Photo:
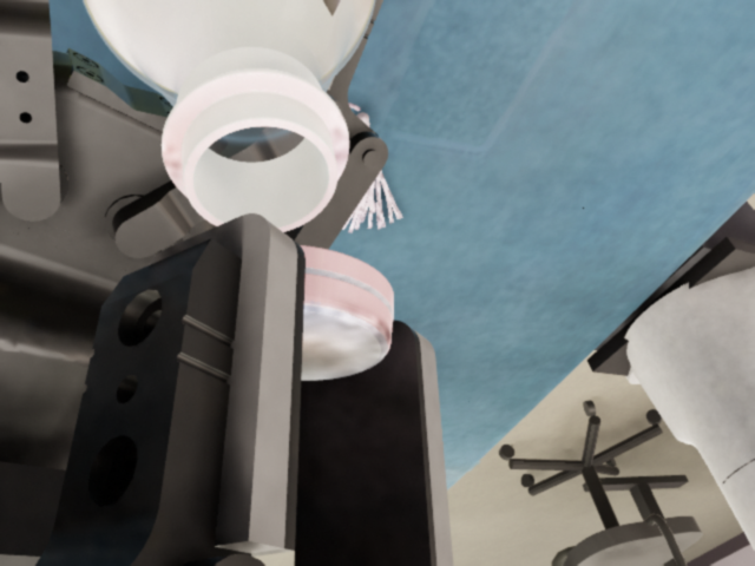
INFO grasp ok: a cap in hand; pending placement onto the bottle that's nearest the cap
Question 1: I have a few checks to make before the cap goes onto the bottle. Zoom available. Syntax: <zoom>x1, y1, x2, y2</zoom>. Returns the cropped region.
<zoom>100, 10, 490, 400</zoom>
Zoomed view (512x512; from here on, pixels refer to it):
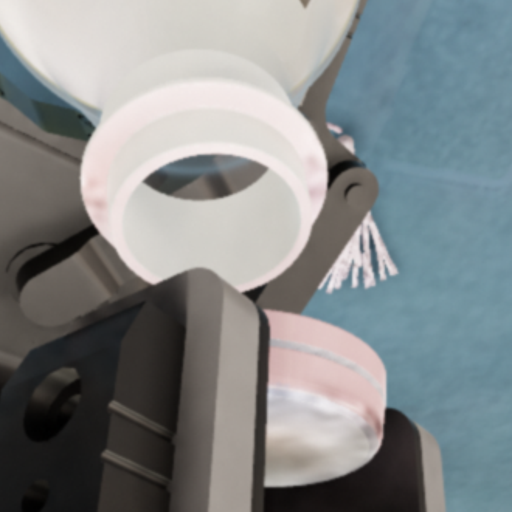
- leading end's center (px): (260, 375)
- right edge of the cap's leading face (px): (386, 379)
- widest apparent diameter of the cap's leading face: 256 px
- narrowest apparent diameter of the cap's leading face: 119 px
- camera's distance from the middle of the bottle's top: 11.1 cm
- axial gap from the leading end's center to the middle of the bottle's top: 21.3 mm
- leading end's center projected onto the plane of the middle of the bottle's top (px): (238, 247)

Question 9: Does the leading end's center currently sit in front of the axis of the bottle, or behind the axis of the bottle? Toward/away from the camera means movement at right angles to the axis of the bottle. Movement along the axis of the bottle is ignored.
behind

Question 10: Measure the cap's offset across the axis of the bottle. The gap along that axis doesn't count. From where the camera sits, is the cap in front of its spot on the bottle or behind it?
behind

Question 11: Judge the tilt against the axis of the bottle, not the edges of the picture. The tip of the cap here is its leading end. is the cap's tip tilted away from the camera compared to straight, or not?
no

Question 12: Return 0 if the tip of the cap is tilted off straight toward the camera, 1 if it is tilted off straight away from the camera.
0

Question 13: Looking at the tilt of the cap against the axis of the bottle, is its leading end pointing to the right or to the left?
right

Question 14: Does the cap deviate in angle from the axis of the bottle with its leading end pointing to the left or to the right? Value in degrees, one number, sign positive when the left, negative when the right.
-12

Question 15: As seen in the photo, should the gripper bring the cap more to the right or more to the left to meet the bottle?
It should bring it more to the left.

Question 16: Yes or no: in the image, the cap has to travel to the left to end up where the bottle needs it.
Yes
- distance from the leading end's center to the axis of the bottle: 4.6 mm
